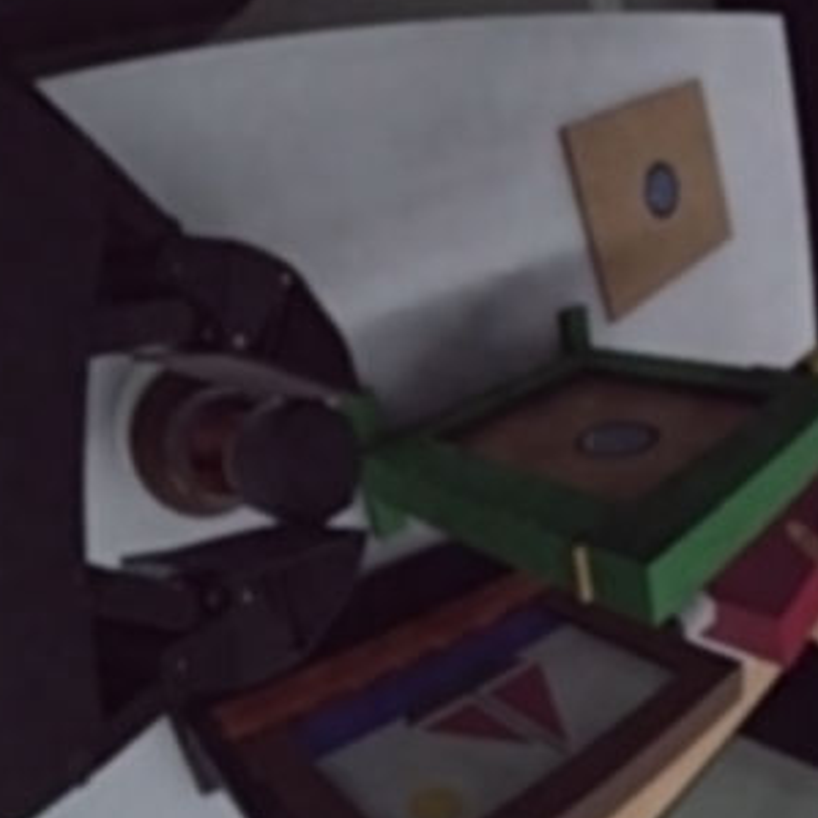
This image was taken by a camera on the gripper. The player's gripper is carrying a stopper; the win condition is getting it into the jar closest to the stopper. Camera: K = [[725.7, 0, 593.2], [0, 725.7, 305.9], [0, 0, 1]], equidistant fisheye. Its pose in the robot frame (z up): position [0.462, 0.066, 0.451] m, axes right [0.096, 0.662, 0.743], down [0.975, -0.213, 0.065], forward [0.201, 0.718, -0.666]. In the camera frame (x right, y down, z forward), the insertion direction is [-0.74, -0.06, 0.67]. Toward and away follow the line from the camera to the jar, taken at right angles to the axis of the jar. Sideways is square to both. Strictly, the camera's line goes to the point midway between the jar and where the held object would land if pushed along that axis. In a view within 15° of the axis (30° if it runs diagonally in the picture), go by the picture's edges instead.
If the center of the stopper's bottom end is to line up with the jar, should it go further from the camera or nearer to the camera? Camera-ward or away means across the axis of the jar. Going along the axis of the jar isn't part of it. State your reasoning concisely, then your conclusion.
Leading end at (250, 461), jar at (229, 453)
Gap along the axis ≈ 10.4 mm
Pushed straight in, it lands at (237, 452)
Its miss has a component of 5.6 px further from the camera
Scale that way ≈ 3.18 px/mm
Offset = 5.6 / 3.18 = 1.8 mm
Answer: Nearer
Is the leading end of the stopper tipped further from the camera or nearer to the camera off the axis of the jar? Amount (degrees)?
8 deg nearer
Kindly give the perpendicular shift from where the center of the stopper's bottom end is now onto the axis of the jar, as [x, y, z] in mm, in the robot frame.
[-0.4, -2.3, 0.0]
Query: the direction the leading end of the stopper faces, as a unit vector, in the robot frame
[0.12, -0.34, -0.93]
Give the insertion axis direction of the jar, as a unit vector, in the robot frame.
[0.00, 0.00, -1.00]
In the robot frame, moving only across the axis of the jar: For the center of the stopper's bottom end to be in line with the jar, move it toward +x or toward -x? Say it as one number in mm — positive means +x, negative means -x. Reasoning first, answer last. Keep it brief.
Move toward the bottom of the picture ≈ 1.5 mm, along [0.64, -0.77, 0.00]
Move further from the camera ≈ -1.8 mm, along [0.77, 0.64, 0.00]
x: 1.5 × 0.64 + -1.8 × 0.77 = -0.4 mm
Answer: -0.4
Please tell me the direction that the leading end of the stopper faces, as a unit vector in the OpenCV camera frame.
[-0.91, 0.13, 0.40]
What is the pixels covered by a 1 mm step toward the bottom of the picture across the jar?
3.4
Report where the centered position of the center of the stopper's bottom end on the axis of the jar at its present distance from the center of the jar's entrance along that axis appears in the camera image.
(242, 462)
